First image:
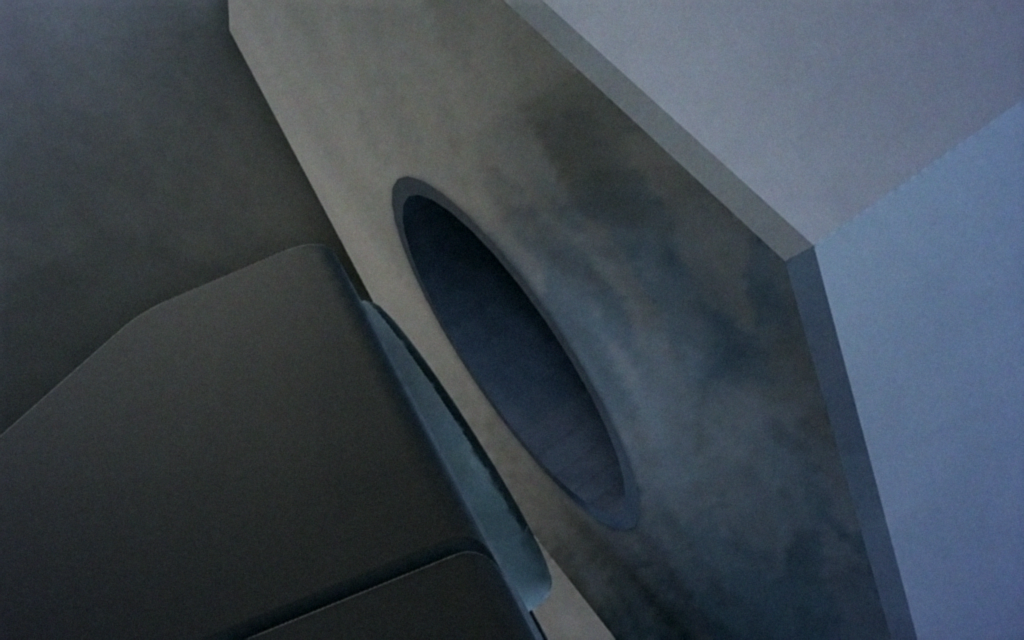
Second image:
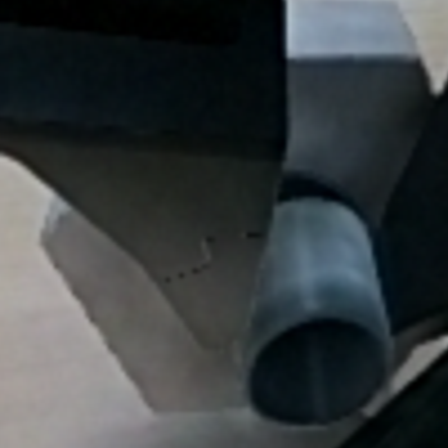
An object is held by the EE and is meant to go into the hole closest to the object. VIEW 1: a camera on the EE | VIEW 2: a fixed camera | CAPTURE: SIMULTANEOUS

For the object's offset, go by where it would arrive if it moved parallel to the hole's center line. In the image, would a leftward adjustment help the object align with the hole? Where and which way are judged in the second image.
Yes
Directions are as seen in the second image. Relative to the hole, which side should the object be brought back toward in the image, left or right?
Left
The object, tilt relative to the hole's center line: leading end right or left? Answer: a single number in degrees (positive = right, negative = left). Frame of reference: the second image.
0
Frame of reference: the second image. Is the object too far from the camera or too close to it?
Too close to the camera, by 1.0 mm.
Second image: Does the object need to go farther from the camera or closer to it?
Farther from the camera, by 1.0 mm.
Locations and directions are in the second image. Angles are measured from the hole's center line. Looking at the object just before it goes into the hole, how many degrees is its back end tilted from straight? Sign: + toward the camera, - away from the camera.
-5°
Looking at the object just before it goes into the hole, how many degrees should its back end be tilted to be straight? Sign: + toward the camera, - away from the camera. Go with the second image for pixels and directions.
+5°
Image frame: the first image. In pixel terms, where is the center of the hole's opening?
[507, 357]
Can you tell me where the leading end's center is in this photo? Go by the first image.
[461, 441]
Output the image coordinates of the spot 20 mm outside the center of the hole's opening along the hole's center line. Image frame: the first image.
[192, 568]
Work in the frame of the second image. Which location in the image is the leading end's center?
[302, 252]
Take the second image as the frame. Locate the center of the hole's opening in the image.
[284, 240]
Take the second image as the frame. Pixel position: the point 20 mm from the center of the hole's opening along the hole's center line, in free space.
[293, 336]
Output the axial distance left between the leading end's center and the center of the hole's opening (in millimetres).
4.8
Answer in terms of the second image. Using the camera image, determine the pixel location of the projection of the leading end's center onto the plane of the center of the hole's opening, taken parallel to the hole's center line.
[299, 232]
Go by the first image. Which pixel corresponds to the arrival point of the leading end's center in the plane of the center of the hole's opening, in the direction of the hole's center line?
[532, 394]
